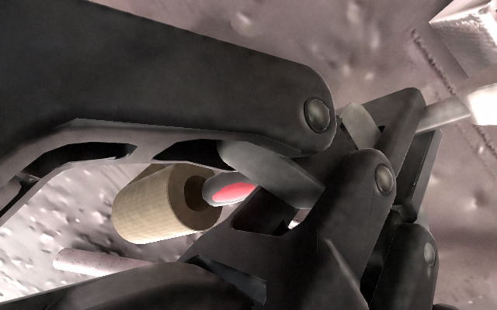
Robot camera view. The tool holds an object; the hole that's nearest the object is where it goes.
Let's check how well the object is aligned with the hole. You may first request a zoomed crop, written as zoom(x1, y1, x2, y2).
zoom(140, 140, 270, 270)
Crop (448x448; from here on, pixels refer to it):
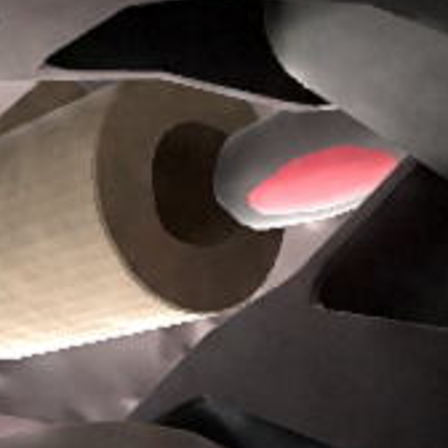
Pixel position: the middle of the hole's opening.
(201, 182)
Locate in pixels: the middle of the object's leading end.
(236, 185)
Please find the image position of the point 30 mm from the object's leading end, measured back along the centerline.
(347, 146)
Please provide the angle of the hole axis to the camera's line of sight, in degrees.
45°
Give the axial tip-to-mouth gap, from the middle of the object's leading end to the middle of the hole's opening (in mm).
5 mm
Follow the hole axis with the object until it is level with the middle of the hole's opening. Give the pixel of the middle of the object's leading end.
(218, 191)
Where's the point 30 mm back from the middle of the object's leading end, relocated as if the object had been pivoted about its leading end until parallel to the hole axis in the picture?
(373, 141)
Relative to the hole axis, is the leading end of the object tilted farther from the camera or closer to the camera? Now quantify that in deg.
farther, 12°
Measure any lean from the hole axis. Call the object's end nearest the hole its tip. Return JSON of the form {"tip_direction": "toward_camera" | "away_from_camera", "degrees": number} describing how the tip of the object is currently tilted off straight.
{"tip_direction": "away_from_camera", "degrees": 12}
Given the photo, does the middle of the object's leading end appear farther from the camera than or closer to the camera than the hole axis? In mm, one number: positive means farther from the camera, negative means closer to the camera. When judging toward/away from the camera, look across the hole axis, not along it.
3
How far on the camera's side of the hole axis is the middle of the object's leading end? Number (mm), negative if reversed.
-3
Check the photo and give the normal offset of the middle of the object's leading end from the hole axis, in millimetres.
4 mm
